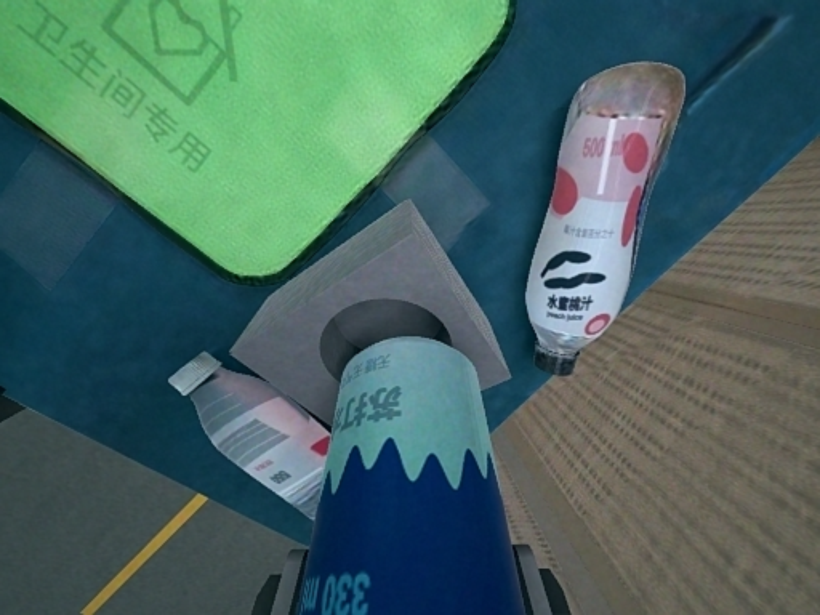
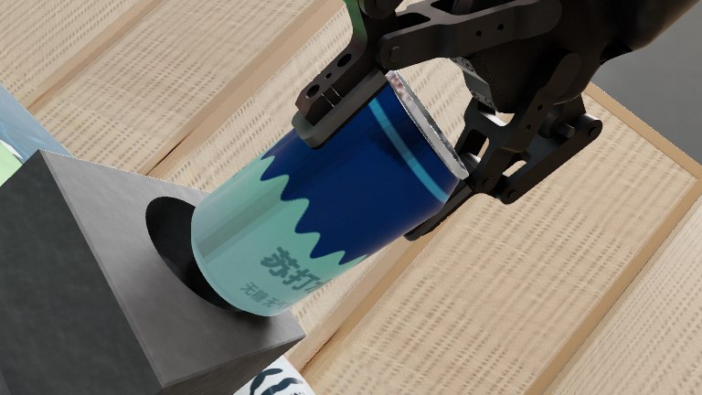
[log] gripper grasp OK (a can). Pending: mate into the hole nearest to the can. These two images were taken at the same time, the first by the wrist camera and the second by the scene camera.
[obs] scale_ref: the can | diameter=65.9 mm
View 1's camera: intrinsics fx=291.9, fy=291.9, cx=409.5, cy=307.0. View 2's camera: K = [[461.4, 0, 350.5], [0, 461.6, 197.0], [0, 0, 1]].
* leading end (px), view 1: (409, 369)
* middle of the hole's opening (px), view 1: (386, 354)
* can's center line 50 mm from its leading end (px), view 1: (410, 477)
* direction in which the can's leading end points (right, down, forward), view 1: [-0.01, -0.68, 0.73]
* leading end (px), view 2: (234, 262)
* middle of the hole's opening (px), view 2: (205, 251)
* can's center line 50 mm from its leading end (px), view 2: (313, 206)
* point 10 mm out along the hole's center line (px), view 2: (220, 238)
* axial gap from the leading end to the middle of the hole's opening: 6.1 mm
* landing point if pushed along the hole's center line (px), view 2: (225, 270)
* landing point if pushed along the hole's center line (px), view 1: (409, 361)

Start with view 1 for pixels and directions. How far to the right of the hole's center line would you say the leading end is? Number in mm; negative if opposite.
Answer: 12.0

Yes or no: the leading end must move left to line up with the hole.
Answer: yes

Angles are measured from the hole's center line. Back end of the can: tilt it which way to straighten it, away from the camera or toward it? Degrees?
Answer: Toward the camera, 9.0°

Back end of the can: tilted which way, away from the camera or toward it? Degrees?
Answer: Away from the camera, 9.0°

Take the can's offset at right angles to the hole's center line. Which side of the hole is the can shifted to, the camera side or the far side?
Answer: The far side, 5.0 mm.

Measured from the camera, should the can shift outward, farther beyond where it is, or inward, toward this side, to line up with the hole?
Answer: Inward

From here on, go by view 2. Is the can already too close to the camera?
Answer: No

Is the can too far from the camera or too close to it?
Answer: Too far from the camera, by 2.1 mm.
